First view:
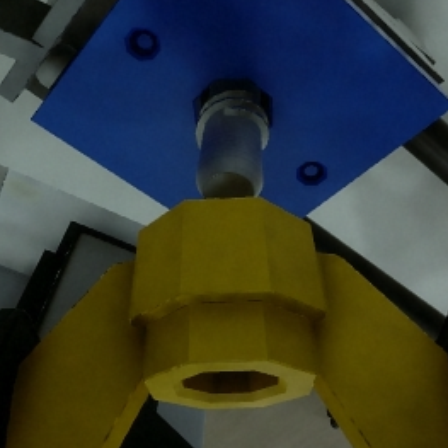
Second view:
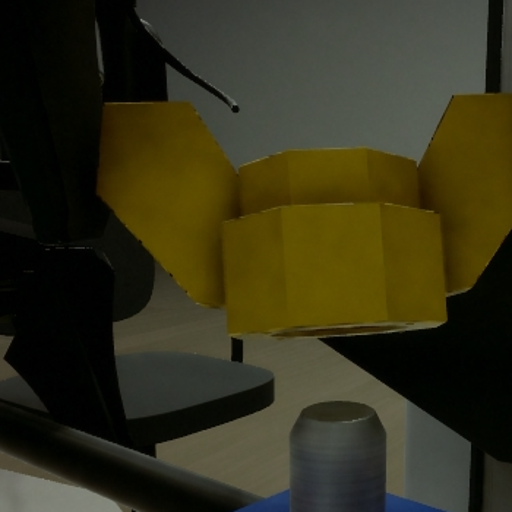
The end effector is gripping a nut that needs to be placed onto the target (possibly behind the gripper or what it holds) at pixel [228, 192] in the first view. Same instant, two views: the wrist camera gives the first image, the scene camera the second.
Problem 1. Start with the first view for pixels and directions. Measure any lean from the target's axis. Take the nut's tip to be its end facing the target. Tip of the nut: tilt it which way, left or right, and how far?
5° to the right
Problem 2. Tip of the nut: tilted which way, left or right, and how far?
5° to the left
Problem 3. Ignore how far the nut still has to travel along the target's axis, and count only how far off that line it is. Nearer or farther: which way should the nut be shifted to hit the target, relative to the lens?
Nearer
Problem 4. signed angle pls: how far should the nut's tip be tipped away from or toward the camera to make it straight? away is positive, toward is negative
+14°
